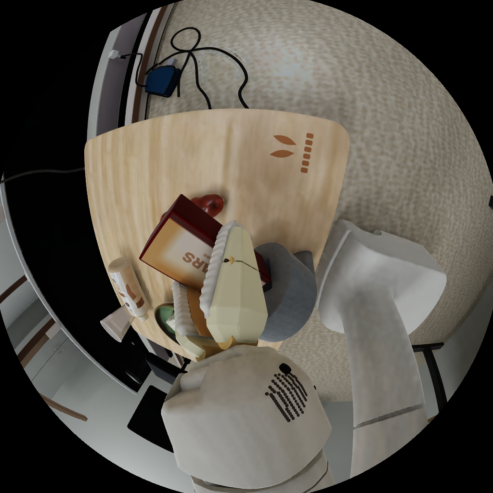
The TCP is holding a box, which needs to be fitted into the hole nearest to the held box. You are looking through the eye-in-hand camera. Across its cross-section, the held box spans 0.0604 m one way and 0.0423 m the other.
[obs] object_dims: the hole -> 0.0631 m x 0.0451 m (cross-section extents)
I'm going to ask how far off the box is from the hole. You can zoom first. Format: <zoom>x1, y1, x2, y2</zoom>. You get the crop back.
<zoom>170, 160, 360, 350</zoom>
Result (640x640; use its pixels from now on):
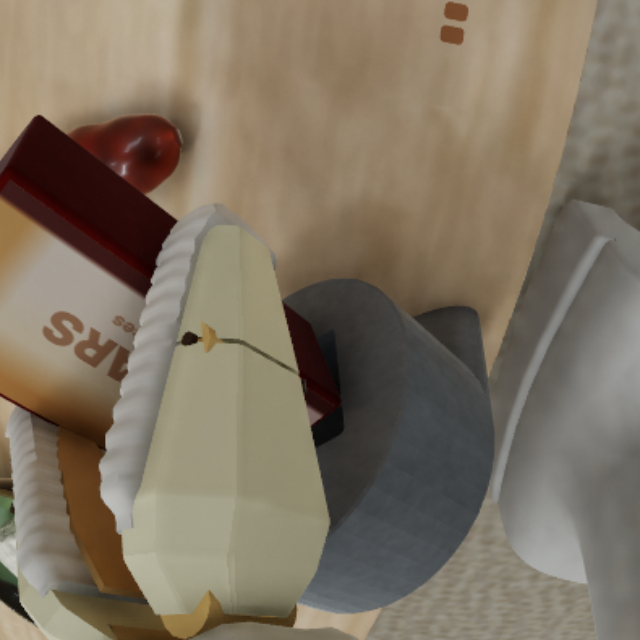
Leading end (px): (263,413)
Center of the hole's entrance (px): (270,417)
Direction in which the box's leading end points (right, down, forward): [0.69, 0.53, 0.50]
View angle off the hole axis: 56°
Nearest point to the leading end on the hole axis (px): (263,413)
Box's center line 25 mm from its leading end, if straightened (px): (208,380)
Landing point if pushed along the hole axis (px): (270,417)
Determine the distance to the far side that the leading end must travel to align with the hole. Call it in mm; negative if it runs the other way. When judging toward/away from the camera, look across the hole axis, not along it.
-0.4
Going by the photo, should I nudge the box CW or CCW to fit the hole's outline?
Nudge it 12° CW.
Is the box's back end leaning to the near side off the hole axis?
Yes
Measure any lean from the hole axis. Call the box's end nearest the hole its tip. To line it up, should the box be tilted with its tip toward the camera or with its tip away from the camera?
Tilt it 4° with its tip toward the camera.
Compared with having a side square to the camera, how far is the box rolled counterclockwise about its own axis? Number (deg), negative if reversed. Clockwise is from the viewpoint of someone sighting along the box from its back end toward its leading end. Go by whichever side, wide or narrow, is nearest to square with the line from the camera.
-31
